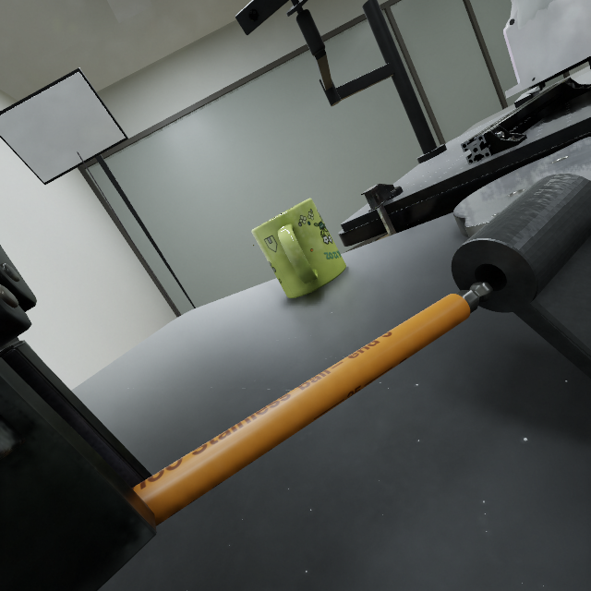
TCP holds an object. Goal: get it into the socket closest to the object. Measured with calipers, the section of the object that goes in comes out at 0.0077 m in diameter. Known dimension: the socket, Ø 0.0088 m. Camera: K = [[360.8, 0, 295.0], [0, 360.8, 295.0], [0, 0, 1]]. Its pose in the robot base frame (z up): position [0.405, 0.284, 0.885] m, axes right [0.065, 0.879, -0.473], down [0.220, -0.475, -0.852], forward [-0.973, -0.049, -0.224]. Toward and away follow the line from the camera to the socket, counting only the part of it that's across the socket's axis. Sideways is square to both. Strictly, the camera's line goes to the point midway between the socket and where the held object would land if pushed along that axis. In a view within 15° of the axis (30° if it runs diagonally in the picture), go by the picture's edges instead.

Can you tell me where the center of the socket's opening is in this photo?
(490, 277)
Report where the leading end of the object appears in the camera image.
(486, 288)
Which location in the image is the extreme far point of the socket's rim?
(481, 286)
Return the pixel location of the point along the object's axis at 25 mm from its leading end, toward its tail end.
(423, 328)
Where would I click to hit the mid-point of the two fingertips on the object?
(105, 553)
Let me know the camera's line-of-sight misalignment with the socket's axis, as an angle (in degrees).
42.0
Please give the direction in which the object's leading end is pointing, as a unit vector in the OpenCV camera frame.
[0.83, -0.41, 0.38]
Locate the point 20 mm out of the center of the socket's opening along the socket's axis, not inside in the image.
(449, 317)
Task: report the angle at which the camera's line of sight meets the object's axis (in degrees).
43.2
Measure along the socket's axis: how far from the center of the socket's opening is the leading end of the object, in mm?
2.5 mm
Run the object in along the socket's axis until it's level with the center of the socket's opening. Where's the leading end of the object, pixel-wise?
(490, 283)
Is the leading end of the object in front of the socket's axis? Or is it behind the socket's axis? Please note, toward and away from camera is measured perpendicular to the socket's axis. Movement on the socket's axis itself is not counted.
behind
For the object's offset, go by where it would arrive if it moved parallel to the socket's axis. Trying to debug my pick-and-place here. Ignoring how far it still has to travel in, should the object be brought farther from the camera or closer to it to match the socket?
Closer
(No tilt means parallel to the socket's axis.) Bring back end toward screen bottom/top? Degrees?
Toward screen bottom, 8.4°
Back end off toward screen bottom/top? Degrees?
Toward screen top, 8.4°
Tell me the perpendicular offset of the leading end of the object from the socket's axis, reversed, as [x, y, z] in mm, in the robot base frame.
[0.5, 0.3, 2.0]
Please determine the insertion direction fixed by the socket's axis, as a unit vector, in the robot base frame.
[-0.47, 0.88, 0.00]
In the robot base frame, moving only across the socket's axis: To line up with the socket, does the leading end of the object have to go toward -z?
no
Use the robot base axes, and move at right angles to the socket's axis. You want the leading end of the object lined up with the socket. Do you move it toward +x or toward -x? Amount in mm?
0.5 mm +x
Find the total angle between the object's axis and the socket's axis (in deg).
8.5
